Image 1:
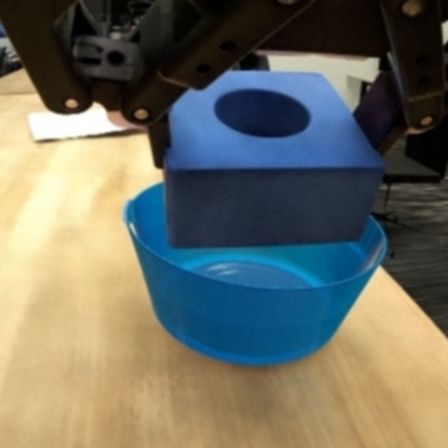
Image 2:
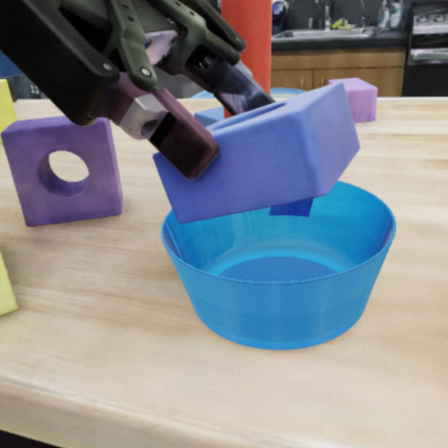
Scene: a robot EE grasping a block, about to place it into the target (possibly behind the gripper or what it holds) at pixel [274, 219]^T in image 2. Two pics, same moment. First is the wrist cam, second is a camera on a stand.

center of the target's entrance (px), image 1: (258, 217)
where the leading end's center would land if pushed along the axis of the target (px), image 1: (248, 218)
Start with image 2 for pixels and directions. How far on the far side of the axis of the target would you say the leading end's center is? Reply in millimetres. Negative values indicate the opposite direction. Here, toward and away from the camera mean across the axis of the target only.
5.5
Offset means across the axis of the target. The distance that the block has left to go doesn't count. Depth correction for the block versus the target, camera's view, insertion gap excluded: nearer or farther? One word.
nearer
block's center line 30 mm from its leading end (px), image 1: (259, 125)
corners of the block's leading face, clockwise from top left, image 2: (177, 228), (238, 178), (362, 147), (328, 197)
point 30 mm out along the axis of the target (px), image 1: (265, 153)
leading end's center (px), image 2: (274, 186)
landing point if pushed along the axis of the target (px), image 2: (274, 214)
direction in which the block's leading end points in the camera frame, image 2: [0.34, 0.90, 0.28]
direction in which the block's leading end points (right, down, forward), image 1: [0.02, 0.76, 0.65]
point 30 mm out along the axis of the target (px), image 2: (273, 164)
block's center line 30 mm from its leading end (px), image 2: (255, 130)
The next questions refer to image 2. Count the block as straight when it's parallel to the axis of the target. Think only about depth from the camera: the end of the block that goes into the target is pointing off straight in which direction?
Toward the camera
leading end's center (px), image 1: (251, 184)
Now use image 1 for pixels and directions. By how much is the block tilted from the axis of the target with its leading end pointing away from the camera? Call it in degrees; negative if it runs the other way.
18
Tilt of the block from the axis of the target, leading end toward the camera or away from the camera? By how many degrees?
away, 18 deg
